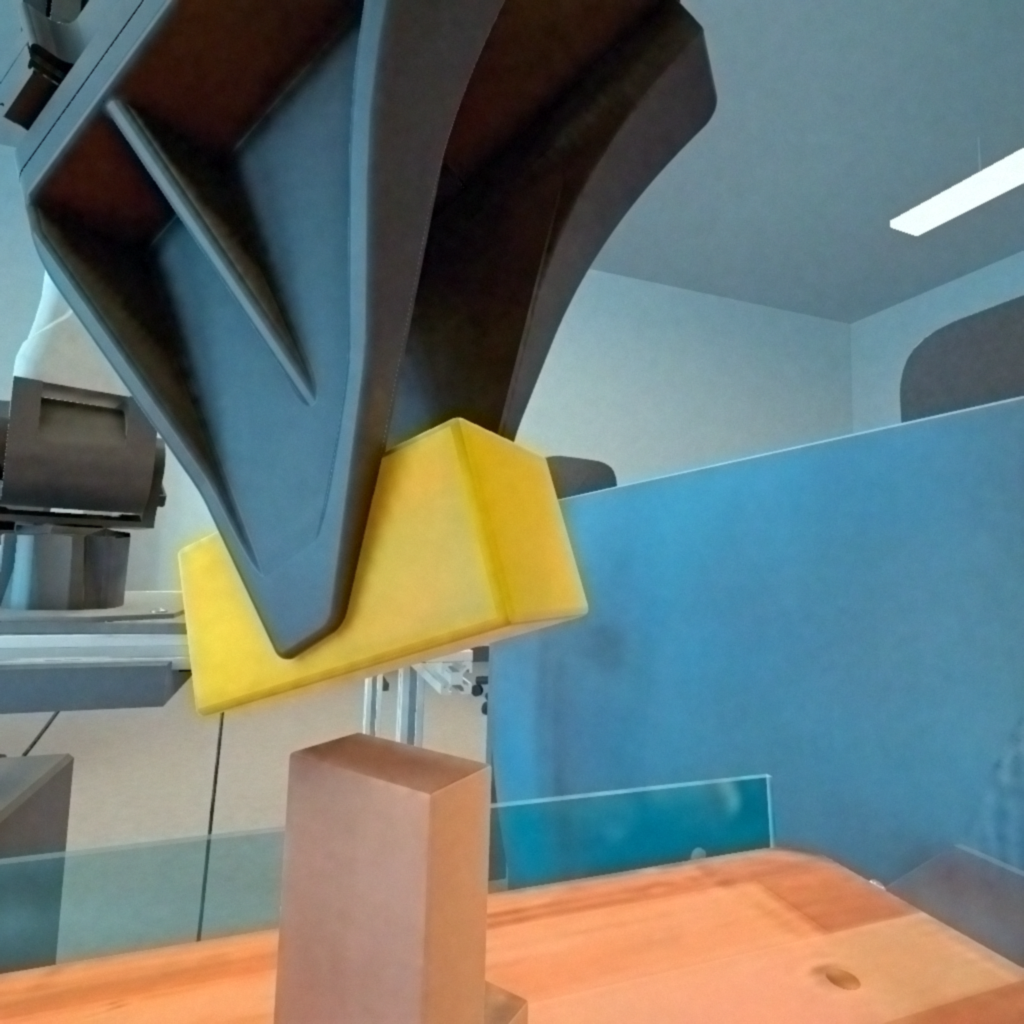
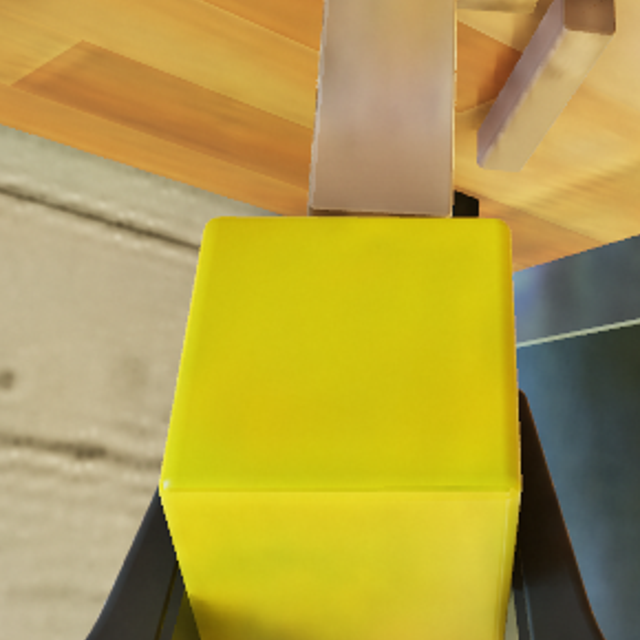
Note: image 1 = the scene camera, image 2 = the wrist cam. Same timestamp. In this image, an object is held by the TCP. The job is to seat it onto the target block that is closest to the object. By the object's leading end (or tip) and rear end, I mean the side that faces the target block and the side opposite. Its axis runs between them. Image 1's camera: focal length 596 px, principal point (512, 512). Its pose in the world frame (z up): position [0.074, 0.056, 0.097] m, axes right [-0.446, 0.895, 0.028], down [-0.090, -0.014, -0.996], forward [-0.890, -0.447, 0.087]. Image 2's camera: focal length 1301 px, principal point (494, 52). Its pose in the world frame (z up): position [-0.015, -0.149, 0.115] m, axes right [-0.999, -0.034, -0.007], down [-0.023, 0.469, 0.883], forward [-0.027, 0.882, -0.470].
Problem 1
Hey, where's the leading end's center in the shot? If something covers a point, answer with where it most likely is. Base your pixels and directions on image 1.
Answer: (394, 665)

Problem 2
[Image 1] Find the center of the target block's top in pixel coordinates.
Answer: (391, 757)

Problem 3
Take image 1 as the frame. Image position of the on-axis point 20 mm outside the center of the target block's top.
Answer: (396, 630)

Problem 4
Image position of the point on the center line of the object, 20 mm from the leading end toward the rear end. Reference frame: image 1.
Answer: (371, 547)

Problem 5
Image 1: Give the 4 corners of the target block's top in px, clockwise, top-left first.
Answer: (289, 752), (359, 730), (495, 762), (434, 793)

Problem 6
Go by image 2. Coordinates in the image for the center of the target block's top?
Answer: (376, 260)

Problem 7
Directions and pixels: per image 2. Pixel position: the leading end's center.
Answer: (367, 385)

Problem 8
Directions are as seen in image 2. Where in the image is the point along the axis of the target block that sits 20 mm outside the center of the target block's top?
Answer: (366, 437)

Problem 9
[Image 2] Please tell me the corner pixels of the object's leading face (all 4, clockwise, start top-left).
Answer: (203, 210), (511, 212), (488, 514), (257, 515)

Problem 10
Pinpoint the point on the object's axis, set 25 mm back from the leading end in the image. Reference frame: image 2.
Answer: (354, 612)

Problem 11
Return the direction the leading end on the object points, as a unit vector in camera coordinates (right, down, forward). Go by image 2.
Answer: [-0.02, -0.69, 0.72]

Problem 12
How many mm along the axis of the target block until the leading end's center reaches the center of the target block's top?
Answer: 14.3 mm

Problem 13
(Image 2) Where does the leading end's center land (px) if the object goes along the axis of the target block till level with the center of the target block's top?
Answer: (373, 260)

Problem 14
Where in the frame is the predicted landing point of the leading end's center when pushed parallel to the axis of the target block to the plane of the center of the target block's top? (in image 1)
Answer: (390, 757)

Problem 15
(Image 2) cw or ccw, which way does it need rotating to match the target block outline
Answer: cw

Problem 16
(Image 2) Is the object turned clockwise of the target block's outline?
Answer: No.

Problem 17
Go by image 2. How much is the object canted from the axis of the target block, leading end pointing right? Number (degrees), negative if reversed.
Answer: 0

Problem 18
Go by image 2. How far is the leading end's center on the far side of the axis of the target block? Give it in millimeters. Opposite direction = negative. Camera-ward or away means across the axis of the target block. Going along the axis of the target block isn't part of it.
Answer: +0.1

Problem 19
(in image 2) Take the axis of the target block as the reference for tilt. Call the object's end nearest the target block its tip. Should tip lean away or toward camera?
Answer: toward

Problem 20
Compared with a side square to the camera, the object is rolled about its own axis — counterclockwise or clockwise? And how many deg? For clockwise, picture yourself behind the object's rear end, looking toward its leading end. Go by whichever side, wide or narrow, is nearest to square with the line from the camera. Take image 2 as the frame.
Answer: Counterclockwise, 3°
